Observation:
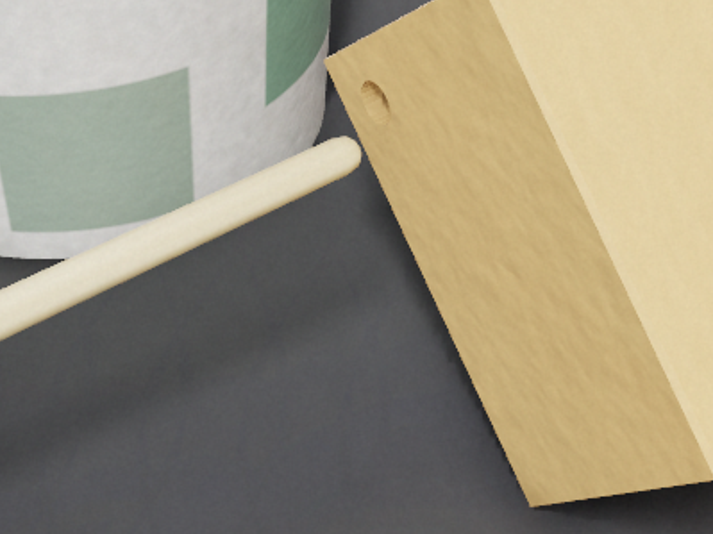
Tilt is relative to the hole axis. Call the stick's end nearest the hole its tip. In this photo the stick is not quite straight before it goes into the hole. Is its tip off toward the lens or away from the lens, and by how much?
Toward the lens, 2°
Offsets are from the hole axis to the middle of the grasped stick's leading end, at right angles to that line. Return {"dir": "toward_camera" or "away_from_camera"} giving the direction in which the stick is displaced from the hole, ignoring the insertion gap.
{"dir": "toward_camera"}
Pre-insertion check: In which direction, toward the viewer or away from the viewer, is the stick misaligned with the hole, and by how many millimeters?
Toward the viewer, 2 mm
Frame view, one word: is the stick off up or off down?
down
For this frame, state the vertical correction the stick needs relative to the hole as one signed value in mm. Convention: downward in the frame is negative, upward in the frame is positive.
+3 mm
